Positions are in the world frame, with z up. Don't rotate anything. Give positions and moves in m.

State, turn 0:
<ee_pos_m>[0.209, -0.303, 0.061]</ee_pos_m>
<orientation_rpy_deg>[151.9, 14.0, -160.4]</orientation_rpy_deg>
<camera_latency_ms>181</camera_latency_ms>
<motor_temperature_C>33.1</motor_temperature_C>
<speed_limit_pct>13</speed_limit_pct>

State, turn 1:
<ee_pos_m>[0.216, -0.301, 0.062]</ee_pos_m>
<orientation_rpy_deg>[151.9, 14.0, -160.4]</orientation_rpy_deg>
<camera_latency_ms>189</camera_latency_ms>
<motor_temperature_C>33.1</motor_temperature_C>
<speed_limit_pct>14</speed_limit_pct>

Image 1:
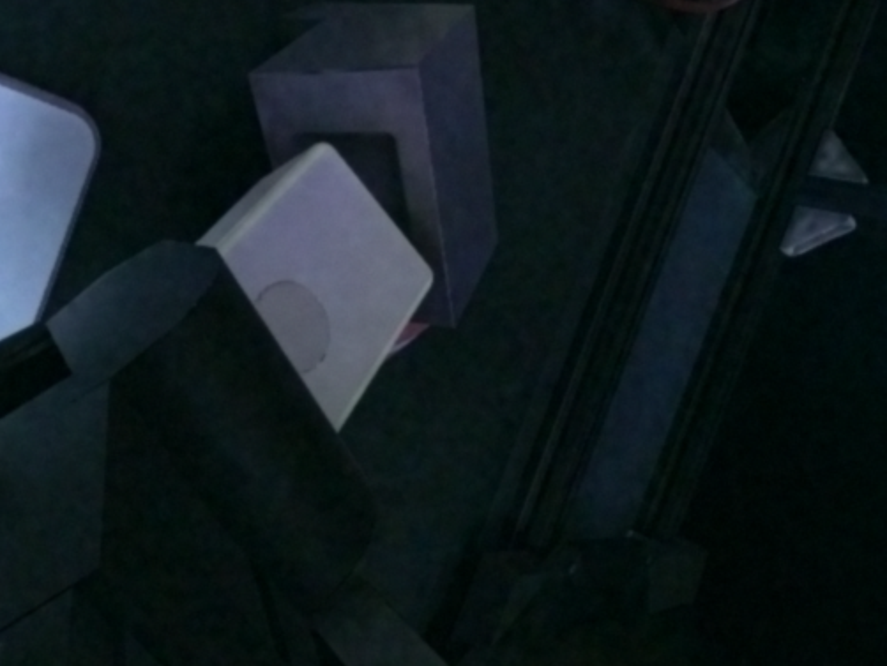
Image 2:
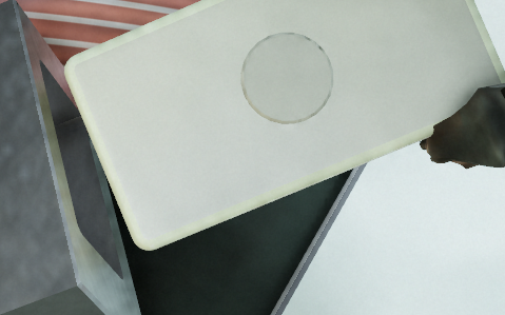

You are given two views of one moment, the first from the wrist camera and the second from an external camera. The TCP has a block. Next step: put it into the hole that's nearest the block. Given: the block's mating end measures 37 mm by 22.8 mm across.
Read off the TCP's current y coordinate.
-0.301 m

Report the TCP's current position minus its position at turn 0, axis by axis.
[0.007, 0.002, 0.001]
